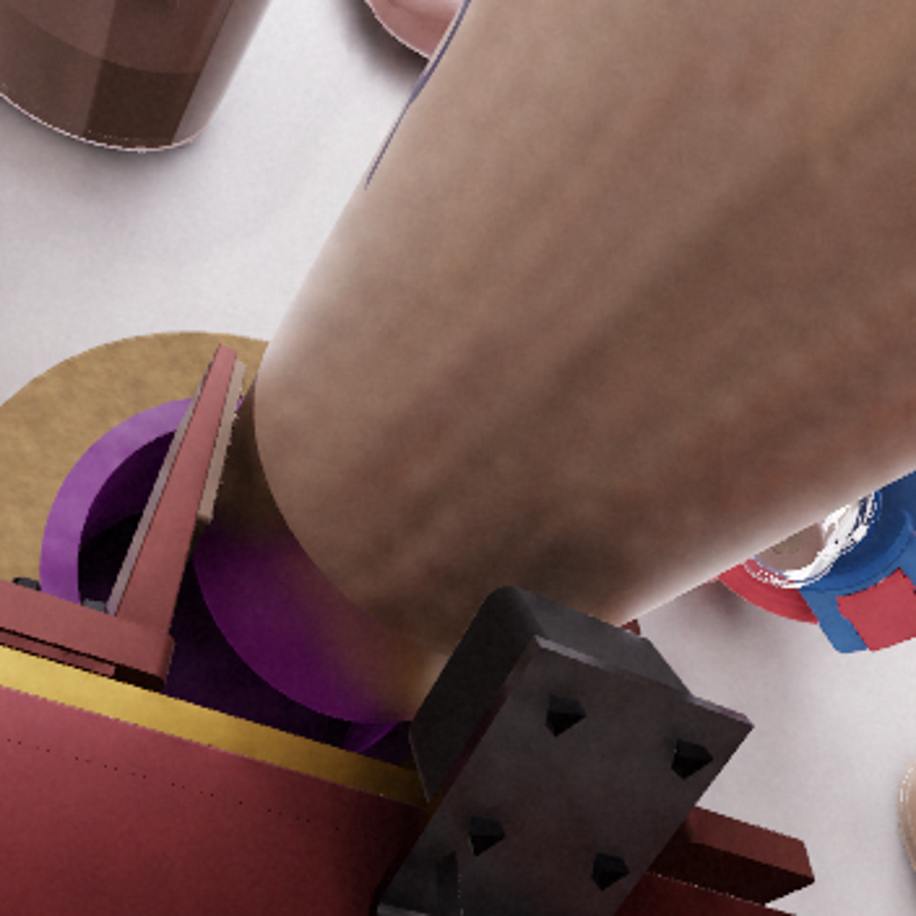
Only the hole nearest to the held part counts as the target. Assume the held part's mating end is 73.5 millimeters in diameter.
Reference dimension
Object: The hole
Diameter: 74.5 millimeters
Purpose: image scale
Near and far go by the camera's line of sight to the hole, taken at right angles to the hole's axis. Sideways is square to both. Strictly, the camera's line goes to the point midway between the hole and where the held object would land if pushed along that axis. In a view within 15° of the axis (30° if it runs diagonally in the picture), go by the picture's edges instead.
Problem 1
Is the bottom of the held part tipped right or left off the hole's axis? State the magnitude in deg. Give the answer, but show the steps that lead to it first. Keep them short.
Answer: Bottom at (354, 560)
50 mm back along its center line: (482, 436)
If it were straight, that would be at (480, 435)
The difference has a component of 2.0 px right
At about 6.04 px/mm, that's 2.0 / 6.04 = 0.3 mm
Its upper end leans asin(0.3 / 50) = 0° that way
=> 0°
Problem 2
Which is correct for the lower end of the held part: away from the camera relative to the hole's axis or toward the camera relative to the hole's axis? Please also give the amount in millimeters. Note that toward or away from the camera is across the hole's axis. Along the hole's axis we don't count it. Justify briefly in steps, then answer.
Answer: Bottom at (354, 560), hole at (272, 581)
Gap along the axis ≈ 1.8 mm
Pushed straight in, it lands at (350, 564)
Its miss has a component of 65.6 px away from the camera
Scale that way ≈ 4.09 px/mm
Offset = 65.6 / 4.09 = 16.0 mm
=> away, 16.0 mm
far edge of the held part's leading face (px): (435, 471)
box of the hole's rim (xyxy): [78, 421, 437, 768]
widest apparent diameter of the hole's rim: 379 px
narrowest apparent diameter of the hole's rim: 326 px
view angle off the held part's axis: 36°
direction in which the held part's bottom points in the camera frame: [-0.46, 0.43, 0.78]
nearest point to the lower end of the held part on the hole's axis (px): (276, 577)
